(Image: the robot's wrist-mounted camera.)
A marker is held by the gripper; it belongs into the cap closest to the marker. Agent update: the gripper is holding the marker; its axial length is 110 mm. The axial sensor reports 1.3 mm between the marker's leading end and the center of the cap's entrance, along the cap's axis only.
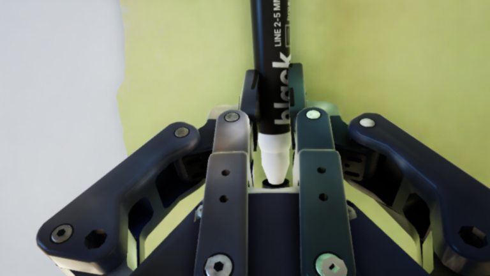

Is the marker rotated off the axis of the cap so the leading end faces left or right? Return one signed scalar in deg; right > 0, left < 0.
-1
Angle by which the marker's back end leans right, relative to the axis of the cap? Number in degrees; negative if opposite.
1
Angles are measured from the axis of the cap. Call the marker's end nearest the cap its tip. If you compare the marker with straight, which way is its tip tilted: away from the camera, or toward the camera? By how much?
Away from the camera, 5 degrees
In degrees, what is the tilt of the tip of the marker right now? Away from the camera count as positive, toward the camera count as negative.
+5°
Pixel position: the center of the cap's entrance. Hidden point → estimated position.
(275, 182)
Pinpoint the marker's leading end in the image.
(276, 181)
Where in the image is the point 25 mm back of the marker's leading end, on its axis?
(274, 136)
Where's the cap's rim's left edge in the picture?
(262, 183)
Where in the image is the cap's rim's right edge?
(289, 181)
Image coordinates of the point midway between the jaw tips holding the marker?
(272, 83)
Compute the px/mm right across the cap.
1.9
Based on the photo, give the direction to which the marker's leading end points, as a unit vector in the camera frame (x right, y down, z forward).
[0.06, 0.95, 0.30]
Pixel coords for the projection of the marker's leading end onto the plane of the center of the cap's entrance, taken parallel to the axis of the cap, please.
(276, 183)
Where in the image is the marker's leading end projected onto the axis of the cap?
(275, 180)
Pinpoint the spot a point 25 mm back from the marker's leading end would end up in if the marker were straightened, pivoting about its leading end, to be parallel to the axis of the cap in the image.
(273, 135)
